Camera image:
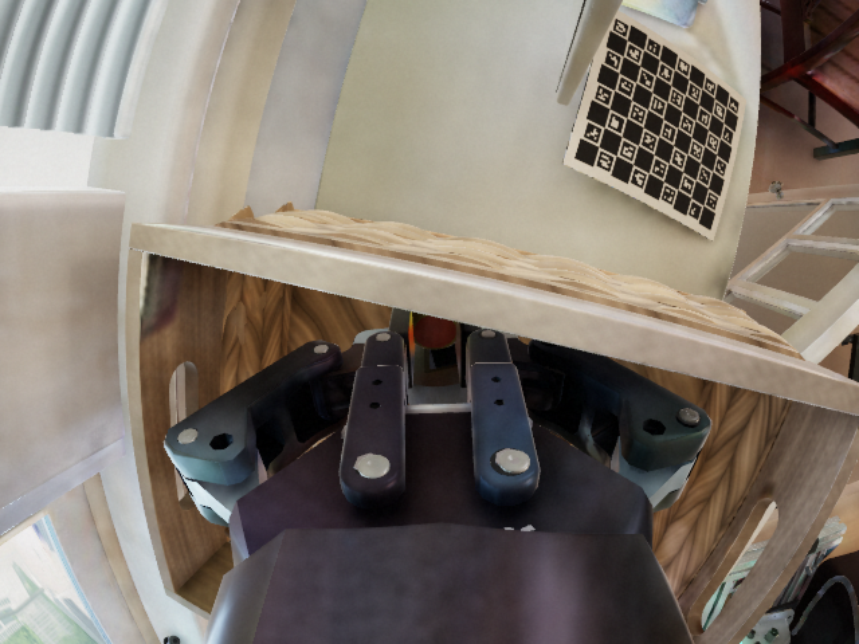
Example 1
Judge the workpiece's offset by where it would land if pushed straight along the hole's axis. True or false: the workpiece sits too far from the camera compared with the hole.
True
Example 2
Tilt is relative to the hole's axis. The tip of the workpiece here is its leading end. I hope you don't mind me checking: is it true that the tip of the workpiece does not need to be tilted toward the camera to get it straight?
No
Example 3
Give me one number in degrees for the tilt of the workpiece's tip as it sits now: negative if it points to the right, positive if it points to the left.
+11°
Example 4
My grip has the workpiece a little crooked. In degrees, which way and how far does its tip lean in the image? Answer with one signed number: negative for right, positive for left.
11°
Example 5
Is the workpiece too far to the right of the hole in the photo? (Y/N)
N
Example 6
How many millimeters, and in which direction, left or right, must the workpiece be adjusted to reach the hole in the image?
5.5 mm, right
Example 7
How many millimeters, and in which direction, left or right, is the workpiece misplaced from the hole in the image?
5.5 mm, left
